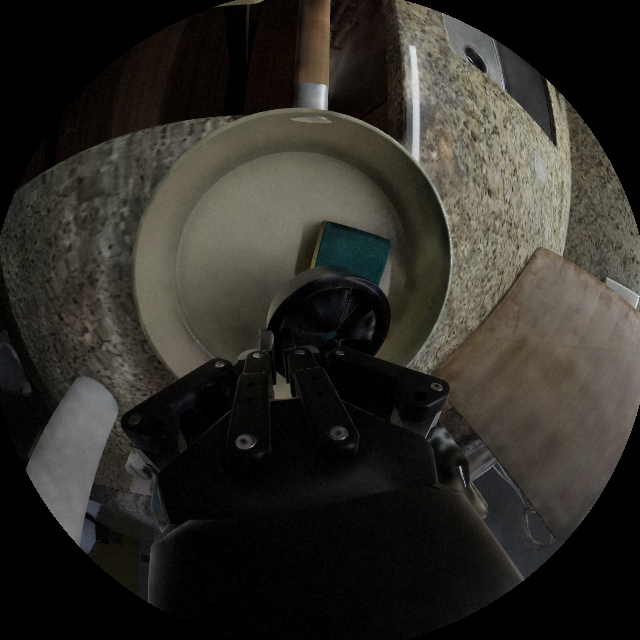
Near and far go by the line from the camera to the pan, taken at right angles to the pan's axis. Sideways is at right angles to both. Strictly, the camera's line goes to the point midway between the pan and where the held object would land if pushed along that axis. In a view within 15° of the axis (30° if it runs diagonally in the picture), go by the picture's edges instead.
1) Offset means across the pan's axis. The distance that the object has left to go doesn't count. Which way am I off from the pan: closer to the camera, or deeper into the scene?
Deeper into the scene.

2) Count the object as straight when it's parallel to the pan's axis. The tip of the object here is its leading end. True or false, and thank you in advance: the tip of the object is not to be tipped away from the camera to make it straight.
False
